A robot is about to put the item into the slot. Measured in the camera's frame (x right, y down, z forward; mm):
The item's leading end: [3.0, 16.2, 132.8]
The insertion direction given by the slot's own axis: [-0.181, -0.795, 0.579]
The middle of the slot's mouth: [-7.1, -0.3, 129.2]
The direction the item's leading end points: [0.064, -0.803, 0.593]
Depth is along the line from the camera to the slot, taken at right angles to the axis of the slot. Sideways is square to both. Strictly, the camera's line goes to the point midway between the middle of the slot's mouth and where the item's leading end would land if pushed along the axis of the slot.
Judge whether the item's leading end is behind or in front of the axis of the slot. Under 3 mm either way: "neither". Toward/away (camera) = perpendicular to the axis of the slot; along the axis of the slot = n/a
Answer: behind
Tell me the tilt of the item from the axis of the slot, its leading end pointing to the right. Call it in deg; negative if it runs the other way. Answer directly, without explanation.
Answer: 14
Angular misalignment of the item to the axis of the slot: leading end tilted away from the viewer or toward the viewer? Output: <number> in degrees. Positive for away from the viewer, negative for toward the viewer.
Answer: 2
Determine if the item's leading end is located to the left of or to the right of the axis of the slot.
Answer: right
